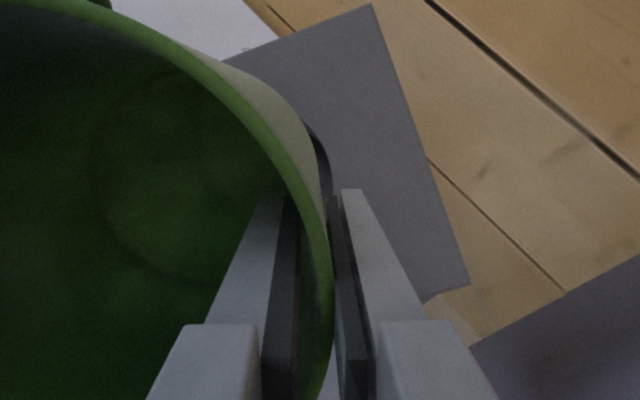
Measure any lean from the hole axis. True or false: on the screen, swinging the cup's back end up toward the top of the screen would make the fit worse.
False
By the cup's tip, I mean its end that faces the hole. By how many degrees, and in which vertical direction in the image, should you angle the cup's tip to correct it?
15° down
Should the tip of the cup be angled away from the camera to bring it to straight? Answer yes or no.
no
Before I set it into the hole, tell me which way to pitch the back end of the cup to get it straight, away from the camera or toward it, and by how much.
Away from the camera by 18°
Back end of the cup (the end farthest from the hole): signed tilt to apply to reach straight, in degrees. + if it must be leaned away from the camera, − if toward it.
18°
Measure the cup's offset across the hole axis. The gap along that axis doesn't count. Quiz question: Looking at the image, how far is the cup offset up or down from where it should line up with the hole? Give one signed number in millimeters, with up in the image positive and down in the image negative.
-0.7 mm
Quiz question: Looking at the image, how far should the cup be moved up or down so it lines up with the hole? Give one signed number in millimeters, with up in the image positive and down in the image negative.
+0.7 mm
